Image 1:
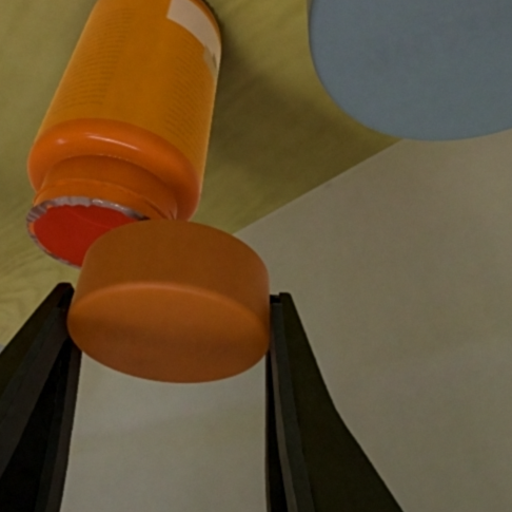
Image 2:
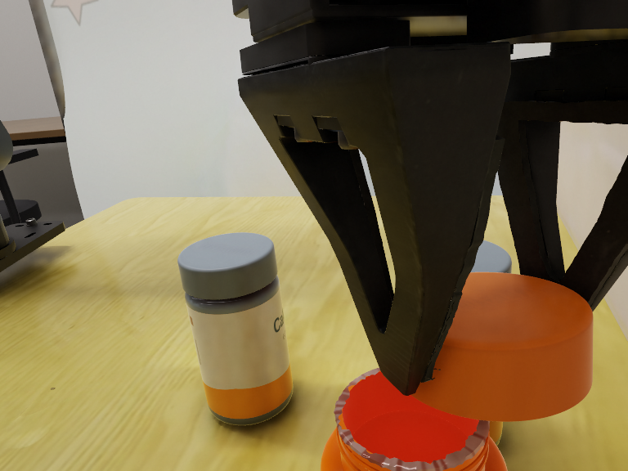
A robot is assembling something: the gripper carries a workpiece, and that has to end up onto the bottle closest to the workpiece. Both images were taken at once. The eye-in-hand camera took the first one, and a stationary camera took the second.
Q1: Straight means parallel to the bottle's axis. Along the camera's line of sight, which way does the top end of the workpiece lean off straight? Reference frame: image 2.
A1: Away from the camera
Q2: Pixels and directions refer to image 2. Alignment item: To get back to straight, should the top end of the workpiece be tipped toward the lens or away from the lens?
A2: The top end should be tipped 7° toward the lens.
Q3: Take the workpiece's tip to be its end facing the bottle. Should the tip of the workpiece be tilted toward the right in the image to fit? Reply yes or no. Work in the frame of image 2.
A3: no
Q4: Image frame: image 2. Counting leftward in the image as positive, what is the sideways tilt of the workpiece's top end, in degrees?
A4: 3°
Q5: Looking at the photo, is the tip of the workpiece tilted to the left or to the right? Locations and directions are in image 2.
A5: To the right.
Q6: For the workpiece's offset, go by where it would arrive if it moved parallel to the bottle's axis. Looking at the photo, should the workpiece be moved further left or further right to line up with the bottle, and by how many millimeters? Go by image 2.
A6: Further left, 19.8 mm
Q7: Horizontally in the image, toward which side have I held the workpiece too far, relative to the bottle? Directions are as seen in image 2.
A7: The right.
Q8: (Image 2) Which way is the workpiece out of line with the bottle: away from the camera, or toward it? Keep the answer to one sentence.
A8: It is out of line away from the camera.
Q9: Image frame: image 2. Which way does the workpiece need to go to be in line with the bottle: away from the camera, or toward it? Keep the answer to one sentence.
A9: It needs to go toward the camera.
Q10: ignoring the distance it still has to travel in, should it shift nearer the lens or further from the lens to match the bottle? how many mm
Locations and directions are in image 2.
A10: nearer the lens, 11.5 mm
